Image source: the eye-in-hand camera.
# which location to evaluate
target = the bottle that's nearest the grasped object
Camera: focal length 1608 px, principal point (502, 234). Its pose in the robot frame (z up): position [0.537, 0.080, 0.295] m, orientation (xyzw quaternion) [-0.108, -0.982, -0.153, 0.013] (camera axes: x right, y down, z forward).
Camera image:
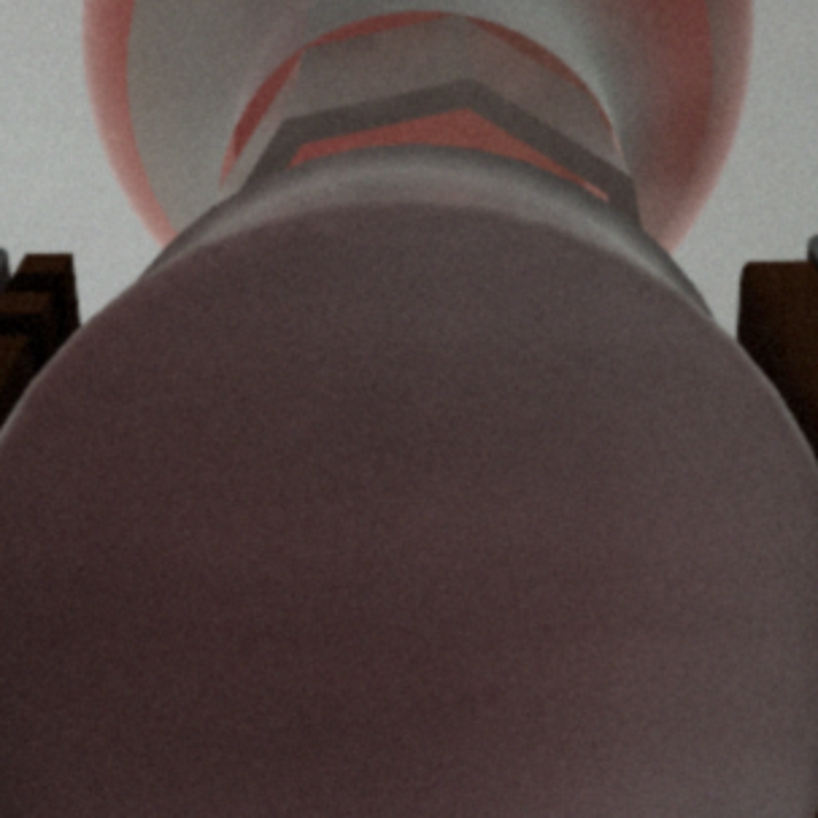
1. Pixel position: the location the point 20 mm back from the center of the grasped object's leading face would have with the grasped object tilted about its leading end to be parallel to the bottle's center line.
(420, 752)

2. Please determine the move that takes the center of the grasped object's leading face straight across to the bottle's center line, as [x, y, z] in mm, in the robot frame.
[-1.9, -4.7, 0.0]

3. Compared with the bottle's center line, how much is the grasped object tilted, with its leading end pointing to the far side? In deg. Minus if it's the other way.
12

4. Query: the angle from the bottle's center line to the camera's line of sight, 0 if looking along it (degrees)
20 degrees

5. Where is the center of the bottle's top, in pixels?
(429, 312)

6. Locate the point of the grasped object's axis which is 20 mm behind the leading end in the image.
(405, 636)

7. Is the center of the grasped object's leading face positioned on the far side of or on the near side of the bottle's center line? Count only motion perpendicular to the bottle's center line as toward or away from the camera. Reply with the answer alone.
Far side

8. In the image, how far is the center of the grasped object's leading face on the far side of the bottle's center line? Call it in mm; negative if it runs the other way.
5.0

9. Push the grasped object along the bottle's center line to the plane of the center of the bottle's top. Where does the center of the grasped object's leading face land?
(414, 403)

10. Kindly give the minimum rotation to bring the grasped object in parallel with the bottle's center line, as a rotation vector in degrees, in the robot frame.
[-12, 1, 0]

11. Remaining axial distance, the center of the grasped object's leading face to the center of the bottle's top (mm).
9.8 mm

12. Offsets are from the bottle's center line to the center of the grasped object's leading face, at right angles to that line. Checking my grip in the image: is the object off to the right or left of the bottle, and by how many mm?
Left, 0.9 mm

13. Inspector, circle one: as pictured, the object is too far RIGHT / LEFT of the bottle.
Left

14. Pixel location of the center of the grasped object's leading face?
(415, 488)

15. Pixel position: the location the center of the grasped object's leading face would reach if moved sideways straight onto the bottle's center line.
(432, 386)

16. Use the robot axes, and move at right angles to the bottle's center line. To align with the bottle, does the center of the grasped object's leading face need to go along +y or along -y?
-y

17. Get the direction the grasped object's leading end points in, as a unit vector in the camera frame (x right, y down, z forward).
[-0.04, -0.09, 1.00]
